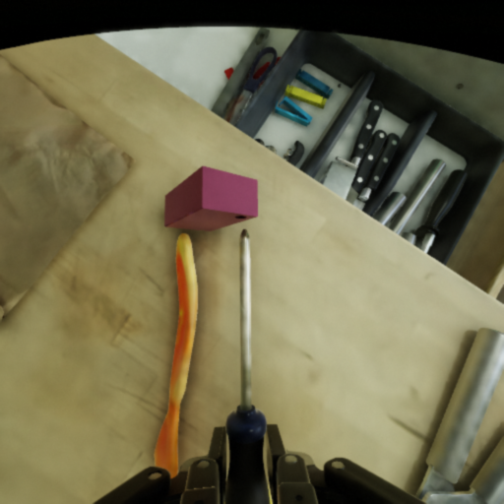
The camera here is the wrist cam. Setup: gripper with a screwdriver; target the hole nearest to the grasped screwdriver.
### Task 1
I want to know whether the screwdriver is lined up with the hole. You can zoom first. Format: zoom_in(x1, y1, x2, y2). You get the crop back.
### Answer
zoom_in(190, 200, 290, 300)
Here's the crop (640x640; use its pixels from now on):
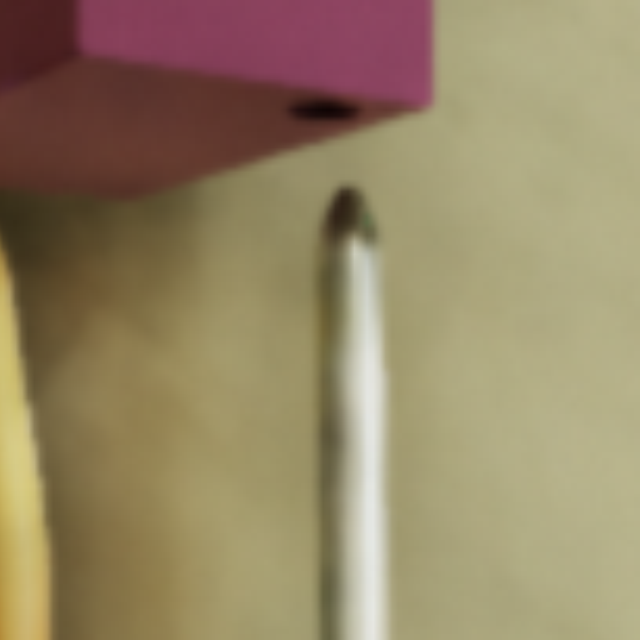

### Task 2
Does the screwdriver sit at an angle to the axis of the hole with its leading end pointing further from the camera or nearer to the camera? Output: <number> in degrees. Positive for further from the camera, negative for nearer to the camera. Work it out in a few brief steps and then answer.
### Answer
If it were straight, the screwdriver would be seen about 80° from end-on
It's seen about 80° from end-on
Its rear end leans 80 - 80 = 0°
=> 0

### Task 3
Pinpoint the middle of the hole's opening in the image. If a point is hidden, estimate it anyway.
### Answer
(324, 111)

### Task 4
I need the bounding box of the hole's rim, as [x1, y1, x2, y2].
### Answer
[285, 102, 362, 119]

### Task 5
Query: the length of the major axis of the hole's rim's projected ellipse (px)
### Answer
77 px

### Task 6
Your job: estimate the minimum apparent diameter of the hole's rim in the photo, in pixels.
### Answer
17 px

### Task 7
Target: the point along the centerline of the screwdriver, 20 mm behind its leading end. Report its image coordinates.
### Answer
(350, 409)

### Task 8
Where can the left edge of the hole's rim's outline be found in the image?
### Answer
(285, 111)

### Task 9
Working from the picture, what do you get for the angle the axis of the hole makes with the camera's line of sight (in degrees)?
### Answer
77 degrees

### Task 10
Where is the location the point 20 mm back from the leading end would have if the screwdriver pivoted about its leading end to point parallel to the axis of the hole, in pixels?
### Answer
(350, 409)

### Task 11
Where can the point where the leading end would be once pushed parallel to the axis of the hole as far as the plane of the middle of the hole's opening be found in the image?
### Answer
(347, 116)

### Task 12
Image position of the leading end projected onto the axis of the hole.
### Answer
(324, 182)

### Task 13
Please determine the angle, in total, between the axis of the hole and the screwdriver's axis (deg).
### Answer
0 degrees
